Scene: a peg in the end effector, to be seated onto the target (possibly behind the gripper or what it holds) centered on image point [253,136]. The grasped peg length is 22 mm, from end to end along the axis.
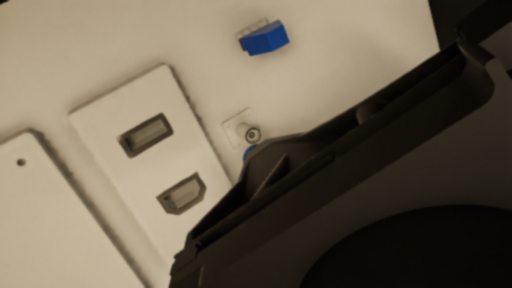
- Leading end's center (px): [257, 158]
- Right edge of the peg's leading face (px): [271, 157]
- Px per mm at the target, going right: 1.8
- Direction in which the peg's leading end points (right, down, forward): [-0.31, -0.23, 0.92]
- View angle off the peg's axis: 24 degrees
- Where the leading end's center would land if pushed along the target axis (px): [246, 151]

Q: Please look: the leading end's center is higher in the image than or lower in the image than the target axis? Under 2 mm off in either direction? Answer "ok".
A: Lower

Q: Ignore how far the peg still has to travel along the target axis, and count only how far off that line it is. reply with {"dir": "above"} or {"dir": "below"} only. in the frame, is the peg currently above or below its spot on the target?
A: {"dir": "below"}

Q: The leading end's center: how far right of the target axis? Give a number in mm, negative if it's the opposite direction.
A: -3.9

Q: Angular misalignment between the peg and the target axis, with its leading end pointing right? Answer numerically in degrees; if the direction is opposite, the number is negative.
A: 5
